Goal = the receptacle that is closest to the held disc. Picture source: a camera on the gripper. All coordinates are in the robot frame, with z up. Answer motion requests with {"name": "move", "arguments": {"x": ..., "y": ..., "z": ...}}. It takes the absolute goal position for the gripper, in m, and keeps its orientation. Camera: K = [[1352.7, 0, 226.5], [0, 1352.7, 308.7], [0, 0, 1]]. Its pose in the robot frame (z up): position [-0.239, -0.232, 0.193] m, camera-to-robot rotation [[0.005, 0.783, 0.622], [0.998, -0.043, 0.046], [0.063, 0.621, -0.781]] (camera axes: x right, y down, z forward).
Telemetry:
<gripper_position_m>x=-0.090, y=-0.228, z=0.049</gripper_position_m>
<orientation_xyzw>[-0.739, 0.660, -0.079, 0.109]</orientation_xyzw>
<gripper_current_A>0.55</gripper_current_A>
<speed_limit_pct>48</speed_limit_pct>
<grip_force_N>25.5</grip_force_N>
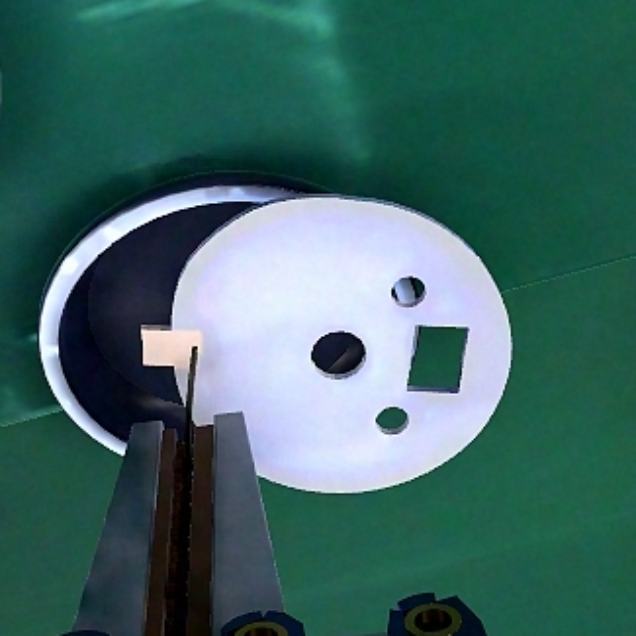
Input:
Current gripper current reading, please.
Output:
0.55 A

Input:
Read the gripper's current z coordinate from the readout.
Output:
0.049 m

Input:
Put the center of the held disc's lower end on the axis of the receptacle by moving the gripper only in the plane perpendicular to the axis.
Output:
{"name": "move", "arguments": {"x": -0.080, "y": -0.242, "z": 0.049}}
